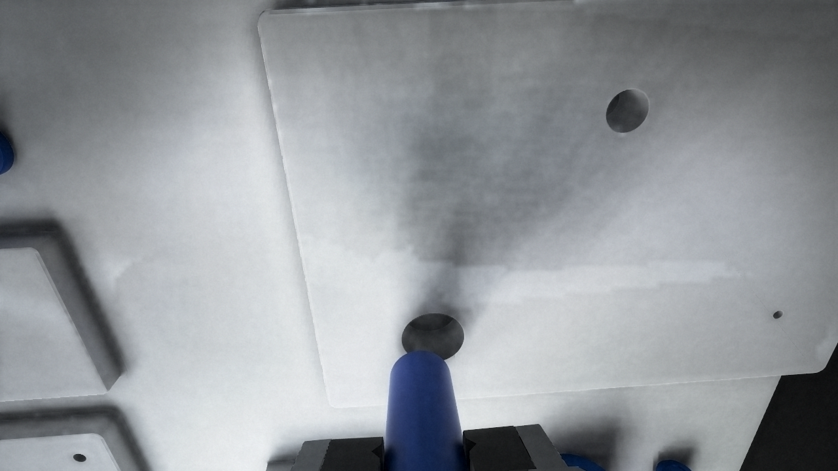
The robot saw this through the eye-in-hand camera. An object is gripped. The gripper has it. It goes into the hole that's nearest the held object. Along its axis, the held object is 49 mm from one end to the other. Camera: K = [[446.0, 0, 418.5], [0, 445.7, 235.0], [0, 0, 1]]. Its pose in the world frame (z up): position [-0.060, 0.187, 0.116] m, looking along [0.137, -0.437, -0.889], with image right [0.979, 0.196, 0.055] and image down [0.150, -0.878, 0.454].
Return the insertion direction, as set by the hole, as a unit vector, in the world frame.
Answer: [0.00, 0.00, -1.00]
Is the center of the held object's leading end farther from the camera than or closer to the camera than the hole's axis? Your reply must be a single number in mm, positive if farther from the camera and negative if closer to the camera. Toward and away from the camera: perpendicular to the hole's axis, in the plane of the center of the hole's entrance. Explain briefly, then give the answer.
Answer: Leading end at (420, 378), hole at (433, 338)
Gap along the axis ≈ 7.1 mm
Pushed straight in, it lands at (418, 359)
Its miss has a component of 18.9 px farther from the camera
Scale that way ≈ 2.81 px/mm
Offset = 18.9 / 2.81 = 6.7 mm
So: +6.7
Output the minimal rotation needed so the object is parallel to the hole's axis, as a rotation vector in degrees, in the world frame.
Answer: [16, 5, 0]
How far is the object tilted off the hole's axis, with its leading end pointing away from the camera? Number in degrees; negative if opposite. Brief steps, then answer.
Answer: If it were straight, the object would be seen about 45° from end-on
It's seen about 28° from end-on
Its tail end leans 45 - 28 = 17° closer to the camera, so its leading end points farther from the camera
So: +17
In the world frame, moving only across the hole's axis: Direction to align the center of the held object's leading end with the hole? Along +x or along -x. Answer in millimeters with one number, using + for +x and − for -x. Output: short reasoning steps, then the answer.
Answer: Move right ≈ 4.4 mm, along [0.96, 0.28, 0.00]
Move farther from the camera ≈ -6.7 mm, along [0.28, -0.96, 0.00]
x: 4.4 × 0.96 + -6.7 × 0.28 = 2.3 mm
So: +2.3
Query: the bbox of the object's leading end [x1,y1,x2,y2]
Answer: [390, 349, 450, 405]
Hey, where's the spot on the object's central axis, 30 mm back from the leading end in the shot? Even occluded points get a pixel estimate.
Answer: (424, 453)
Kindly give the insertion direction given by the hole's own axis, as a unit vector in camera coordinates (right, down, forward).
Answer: [-0.05, -0.45, 0.89]
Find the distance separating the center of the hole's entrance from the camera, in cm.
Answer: 12.4 cm
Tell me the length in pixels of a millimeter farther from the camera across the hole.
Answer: 2.9
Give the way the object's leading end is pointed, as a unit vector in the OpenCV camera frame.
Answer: [-0.03, -0.18, 0.98]
